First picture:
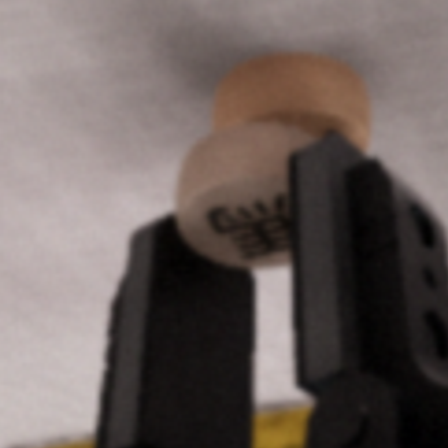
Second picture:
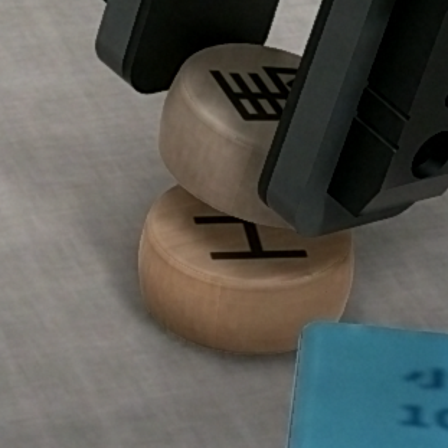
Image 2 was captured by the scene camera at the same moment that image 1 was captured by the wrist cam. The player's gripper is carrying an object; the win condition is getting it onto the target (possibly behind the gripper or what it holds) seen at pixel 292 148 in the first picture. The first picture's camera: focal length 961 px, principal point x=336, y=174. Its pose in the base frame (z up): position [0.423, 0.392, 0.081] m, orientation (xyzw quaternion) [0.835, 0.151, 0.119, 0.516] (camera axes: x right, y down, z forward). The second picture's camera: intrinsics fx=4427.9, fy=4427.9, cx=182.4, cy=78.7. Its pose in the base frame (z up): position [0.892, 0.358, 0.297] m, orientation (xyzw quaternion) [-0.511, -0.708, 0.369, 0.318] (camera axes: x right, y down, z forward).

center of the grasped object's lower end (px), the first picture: x=260, y=171
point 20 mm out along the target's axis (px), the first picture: x=296, y=268
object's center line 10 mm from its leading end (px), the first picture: x=260, y=224
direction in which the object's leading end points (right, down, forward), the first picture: [-0.05, -0.79, 0.61]
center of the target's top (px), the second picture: x=249, y=224
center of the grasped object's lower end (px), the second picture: x=254, y=171
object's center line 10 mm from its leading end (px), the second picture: x=279, y=101
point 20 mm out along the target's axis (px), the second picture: x=263, y=80
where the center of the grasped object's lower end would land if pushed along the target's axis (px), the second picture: x=252, y=200
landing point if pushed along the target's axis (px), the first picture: x=260, y=147
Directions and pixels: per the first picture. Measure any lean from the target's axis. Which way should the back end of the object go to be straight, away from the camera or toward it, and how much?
Away from the camera, 12 degrees.
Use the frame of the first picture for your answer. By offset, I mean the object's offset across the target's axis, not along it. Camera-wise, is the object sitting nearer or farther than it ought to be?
nearer
